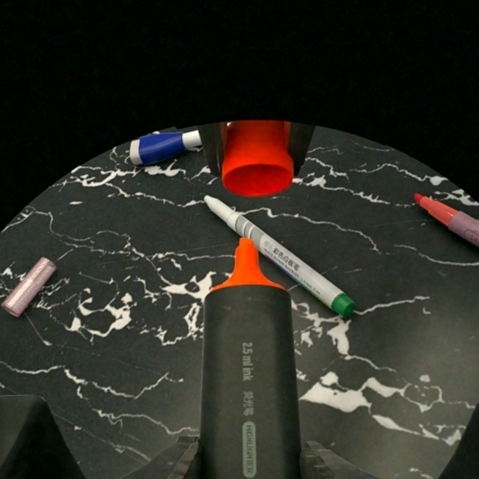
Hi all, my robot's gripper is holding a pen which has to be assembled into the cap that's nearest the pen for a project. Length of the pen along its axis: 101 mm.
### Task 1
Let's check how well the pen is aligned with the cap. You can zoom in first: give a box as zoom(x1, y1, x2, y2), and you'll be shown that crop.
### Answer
zoom(130, 140, 350, 360)
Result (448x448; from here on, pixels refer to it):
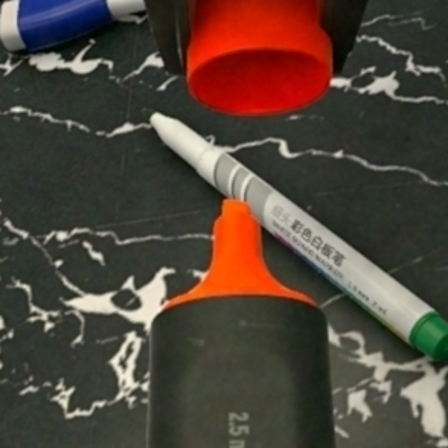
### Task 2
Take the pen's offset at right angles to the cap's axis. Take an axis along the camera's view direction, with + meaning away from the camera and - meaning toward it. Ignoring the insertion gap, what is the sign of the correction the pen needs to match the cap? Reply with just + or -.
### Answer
-
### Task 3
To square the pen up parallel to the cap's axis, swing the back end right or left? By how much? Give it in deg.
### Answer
Left, 1°
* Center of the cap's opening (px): [259, 82]
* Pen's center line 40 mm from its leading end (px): [239, 396]
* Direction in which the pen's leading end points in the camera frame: [0.00, -0.73, 0.68]
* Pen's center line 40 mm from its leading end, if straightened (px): [235, 399]
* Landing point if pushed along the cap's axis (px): [236, 91]
